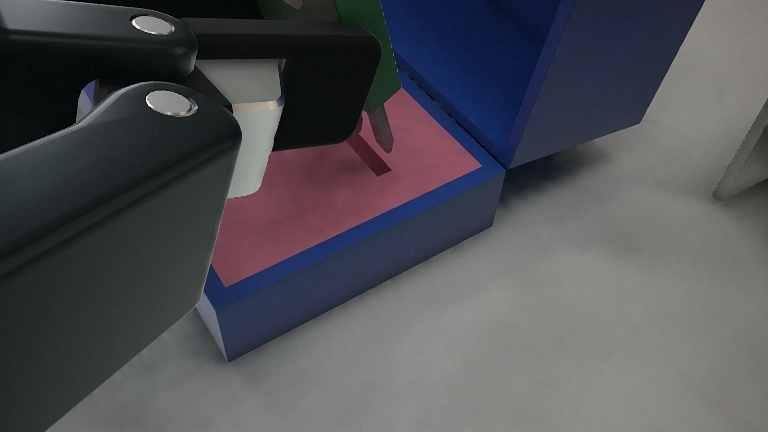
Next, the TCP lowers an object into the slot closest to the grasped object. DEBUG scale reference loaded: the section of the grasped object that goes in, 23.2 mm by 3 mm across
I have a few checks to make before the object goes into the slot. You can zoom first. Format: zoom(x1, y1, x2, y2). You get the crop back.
zoom(210, 0, 510, 300)
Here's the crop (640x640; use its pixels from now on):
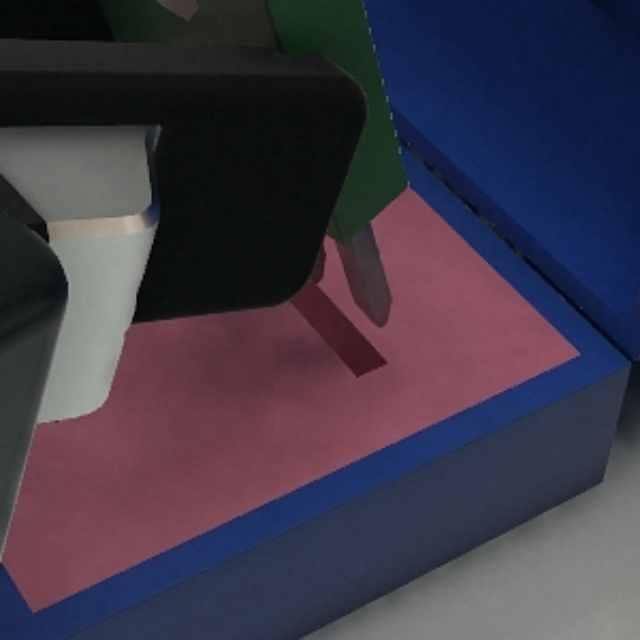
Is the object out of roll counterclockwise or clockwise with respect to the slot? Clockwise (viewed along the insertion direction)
counterclockwise
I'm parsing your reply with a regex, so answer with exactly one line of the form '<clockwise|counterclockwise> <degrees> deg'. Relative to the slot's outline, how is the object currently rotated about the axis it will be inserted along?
counterclockwise 10.7 deg
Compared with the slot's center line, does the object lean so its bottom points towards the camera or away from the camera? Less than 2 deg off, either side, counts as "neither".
away
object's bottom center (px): (316, 279)
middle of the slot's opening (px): (310, 301)
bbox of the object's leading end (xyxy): [245, 229, 392, 332]
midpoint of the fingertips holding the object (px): (216, 91)
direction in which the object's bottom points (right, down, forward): [0.19, 0.53, 0.82]
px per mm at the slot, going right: 9.1
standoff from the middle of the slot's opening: 3.2 mm
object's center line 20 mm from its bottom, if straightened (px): (319, 127)
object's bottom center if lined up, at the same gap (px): (311, 279)
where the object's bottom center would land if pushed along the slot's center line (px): (316, 300)
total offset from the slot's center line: 0.6 mm
